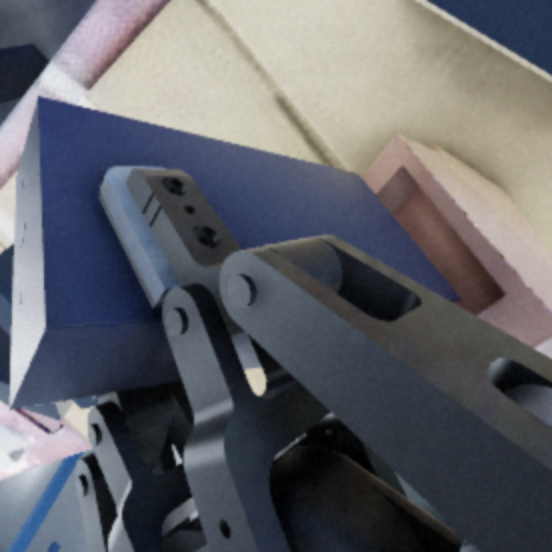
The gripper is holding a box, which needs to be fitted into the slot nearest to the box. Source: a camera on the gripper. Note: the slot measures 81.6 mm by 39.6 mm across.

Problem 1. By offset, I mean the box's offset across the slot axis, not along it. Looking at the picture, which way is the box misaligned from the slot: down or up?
Down
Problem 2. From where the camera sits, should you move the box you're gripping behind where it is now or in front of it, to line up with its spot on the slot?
In front
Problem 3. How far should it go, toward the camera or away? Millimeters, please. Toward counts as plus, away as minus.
+10.0 mm
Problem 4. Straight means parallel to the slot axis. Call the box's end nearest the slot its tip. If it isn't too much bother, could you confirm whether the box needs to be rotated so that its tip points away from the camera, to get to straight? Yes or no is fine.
No
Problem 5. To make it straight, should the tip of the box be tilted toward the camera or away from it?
The tip should be tilted 13° toward the camera.
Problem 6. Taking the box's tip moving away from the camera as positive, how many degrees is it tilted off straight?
13°
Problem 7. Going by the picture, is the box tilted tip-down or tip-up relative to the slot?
tip-up
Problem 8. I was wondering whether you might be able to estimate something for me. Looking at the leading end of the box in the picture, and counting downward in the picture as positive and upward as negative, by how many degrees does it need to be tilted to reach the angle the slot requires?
+7°
